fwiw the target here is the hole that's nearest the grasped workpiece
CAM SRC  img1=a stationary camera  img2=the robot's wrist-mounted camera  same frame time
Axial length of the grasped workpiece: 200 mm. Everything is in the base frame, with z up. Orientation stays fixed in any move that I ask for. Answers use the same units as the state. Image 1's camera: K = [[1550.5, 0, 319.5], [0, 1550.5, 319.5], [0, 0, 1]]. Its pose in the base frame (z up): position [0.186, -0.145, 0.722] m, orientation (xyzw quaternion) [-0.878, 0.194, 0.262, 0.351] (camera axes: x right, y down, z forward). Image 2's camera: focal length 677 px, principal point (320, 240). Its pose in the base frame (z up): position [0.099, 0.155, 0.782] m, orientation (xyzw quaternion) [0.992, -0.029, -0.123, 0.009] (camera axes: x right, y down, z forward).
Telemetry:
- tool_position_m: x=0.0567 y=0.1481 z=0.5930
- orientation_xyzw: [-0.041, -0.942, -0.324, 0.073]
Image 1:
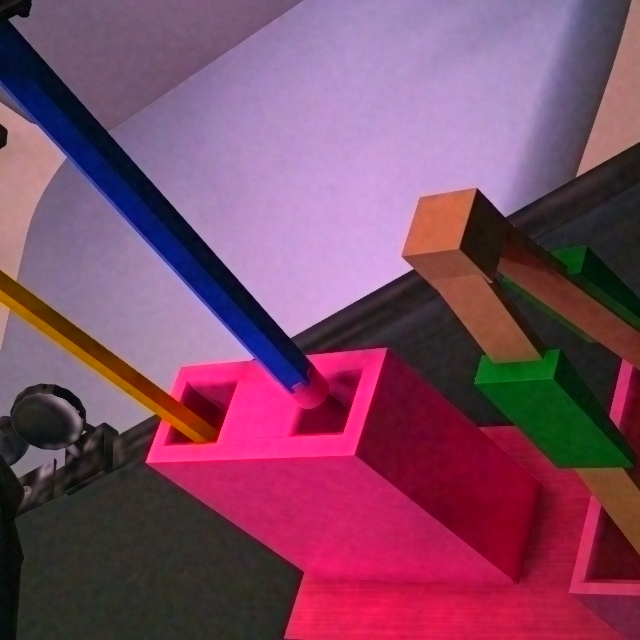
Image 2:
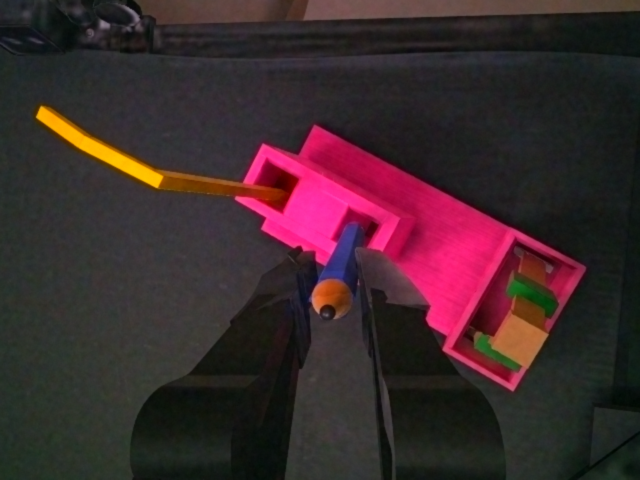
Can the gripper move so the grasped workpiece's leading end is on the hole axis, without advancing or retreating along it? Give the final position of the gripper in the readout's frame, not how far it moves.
x=0.0567 y=0.1481 z=0.5930
